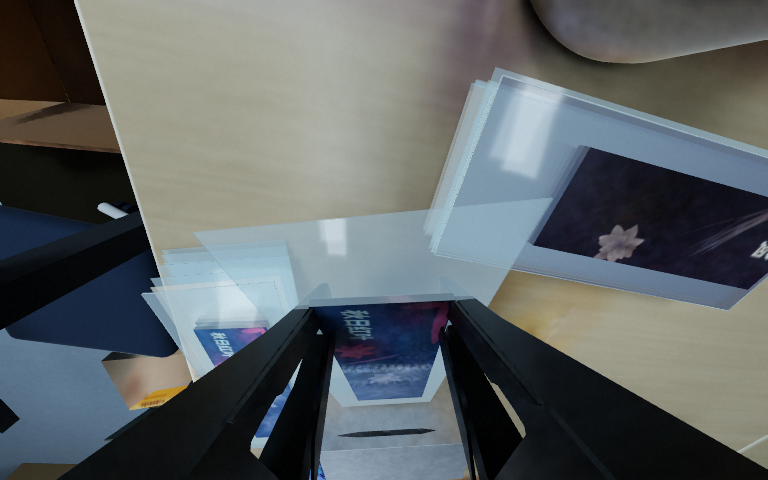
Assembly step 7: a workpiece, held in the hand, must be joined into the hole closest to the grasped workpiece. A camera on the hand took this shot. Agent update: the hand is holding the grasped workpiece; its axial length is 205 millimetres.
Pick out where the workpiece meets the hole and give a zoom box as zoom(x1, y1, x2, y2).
zoom(40, 10, 510, 480)
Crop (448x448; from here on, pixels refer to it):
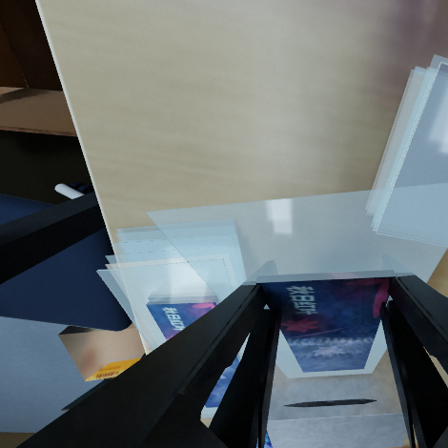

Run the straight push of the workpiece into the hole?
Not yet. Swing the workpiece's rear end 18.0° farther from the camera, pivoting on its leading end. Shift the workpiece 1.2 mm left and 19.6 mm closer to the camera. Then slide it straight in.

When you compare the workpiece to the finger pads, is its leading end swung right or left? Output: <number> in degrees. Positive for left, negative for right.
0.9
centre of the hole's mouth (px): [330, 403]
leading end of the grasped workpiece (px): [330, 375]
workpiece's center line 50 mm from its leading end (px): [329, 361]
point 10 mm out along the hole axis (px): [329, 396]
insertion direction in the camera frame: [0.03, 0.89, 0.45]
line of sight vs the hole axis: 22.9°
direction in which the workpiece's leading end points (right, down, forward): [0.02, 0.71, 0.70]
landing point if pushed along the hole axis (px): [330, 376]
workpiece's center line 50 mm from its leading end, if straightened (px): [328, 339]
